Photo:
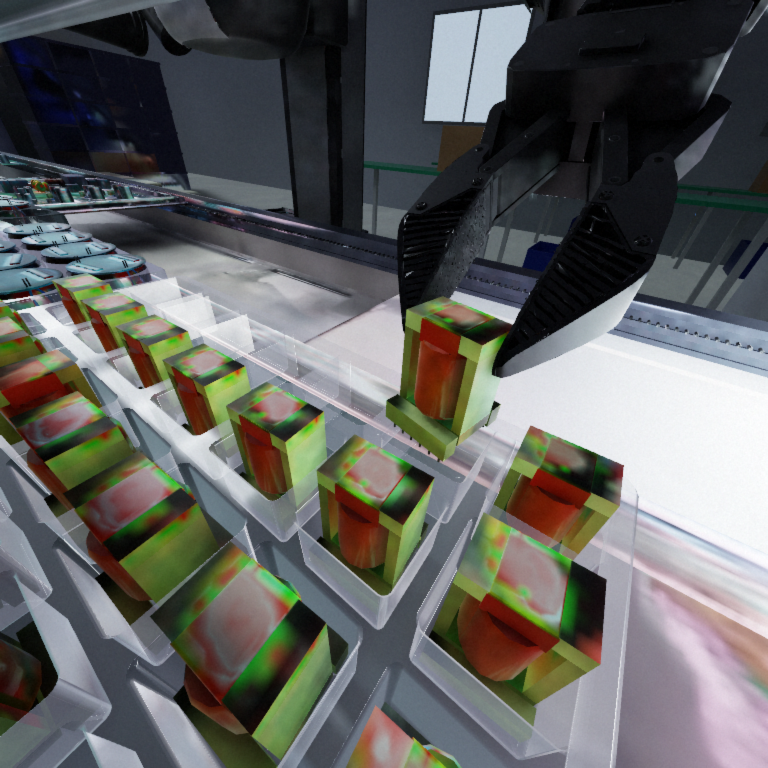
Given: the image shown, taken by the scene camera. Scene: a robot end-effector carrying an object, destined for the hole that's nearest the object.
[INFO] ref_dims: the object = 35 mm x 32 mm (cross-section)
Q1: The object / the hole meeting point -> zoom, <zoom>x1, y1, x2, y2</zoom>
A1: <zoom>340, 280, 580, 520</zoom>
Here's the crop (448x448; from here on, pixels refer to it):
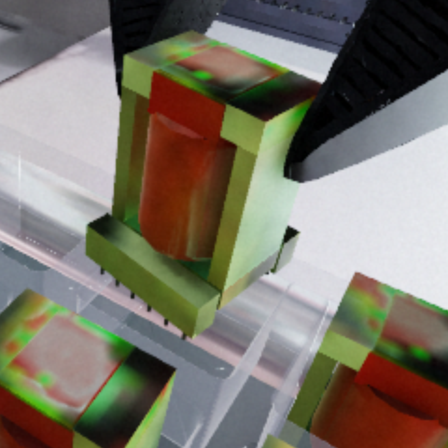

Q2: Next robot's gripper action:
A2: Roll the object 12° counterclockwise, as seen from its rear end. Then slide it straight in.

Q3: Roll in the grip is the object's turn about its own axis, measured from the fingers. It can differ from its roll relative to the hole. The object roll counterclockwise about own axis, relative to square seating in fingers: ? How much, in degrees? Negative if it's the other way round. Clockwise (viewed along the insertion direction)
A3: -12

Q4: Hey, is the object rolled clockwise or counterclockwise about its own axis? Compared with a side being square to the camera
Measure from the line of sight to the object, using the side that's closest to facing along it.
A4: Clockwise

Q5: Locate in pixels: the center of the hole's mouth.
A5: [187, 283]

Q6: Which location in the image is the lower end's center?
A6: [185, 273]

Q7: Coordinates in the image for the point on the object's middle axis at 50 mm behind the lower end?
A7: [222, 80]

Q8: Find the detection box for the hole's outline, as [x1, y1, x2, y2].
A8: [68, 209, 297, 384]

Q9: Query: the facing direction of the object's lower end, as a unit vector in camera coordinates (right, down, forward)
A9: [-0.03, 0.79, 0.61]

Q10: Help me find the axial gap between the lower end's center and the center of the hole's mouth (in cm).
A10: 0.35 cm

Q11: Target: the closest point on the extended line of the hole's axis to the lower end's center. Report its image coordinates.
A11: [189, 272]

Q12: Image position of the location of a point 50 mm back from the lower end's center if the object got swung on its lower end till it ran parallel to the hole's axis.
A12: [228, 78]

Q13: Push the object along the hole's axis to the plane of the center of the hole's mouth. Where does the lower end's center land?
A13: [182, 284]
